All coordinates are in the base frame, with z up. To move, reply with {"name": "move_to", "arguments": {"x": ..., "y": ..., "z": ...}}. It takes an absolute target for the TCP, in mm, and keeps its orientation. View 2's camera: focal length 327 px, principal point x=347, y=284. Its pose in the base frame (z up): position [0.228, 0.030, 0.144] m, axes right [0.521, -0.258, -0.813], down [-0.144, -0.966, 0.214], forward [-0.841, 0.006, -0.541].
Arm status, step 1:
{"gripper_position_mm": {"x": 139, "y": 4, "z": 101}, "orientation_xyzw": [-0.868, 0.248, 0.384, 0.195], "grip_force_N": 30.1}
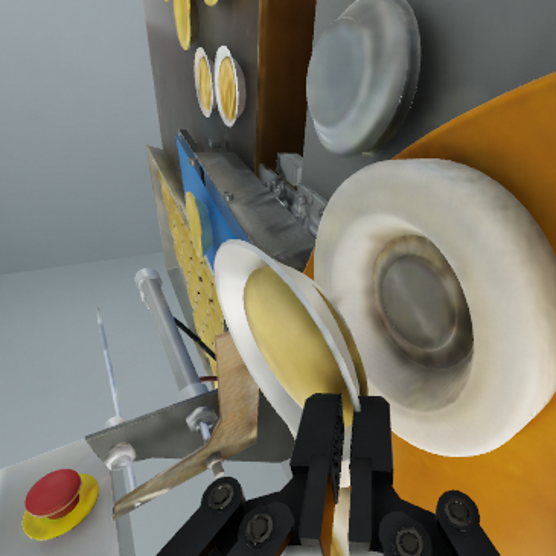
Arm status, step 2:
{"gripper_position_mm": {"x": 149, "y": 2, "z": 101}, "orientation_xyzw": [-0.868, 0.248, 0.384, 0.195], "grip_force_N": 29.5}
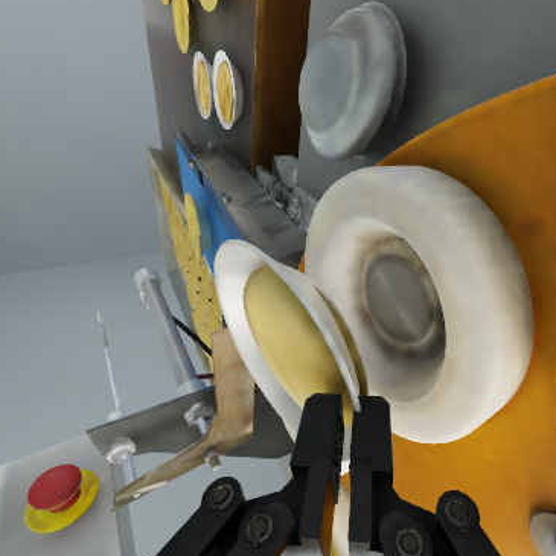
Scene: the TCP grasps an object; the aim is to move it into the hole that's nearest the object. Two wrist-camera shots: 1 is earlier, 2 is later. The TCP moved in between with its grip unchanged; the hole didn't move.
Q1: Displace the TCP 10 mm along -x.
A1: {"name": "move_to", "arguments": {"x": 139, "y": 2, "z": 101}}
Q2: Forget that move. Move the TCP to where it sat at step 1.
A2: {"name": "move_to", "arguments": {"x": 139, "y": 4, "z": 101}}
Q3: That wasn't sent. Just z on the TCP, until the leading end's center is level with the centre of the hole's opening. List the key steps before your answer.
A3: Now at {"x": 149, "y": 2, "z": 101}
Move by {"x": 0, "y": 0, "z": -26}
x: 149 + 0 = 149
y: 2 + 0 = 2
z: 101 - 26 = 75
=> {"name": "move_to", "arguments": {"x": 149, "y": 2, "z": 75}}
